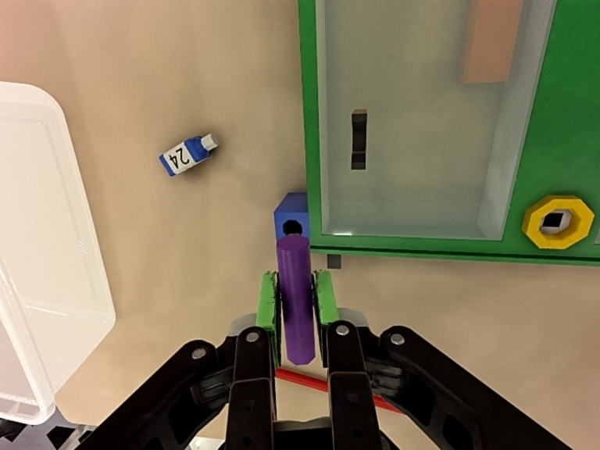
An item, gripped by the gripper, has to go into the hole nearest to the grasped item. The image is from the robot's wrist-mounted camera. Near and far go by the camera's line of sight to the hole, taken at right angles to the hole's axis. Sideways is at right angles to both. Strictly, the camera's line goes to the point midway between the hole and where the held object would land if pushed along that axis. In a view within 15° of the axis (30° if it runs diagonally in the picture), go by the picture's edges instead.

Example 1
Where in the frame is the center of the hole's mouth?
[292, 229]
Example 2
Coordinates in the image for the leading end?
[294, 237]
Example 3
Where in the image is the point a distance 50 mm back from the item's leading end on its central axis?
[296, 276]
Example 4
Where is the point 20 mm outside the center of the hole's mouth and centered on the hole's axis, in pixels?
[286, 240]
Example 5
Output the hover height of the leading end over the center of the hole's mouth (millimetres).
18.3 mm
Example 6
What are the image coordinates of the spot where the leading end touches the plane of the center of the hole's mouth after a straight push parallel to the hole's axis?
[299, 226]
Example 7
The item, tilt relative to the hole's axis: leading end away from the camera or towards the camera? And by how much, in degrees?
away, 6.0 deg
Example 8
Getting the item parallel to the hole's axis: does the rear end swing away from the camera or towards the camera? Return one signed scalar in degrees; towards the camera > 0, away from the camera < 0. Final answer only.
-6.0
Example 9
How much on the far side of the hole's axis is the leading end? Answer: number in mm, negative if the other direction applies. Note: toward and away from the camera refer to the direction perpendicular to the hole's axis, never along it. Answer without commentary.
-4.3
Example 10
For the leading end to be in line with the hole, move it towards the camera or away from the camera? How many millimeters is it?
away, 4.3 mm
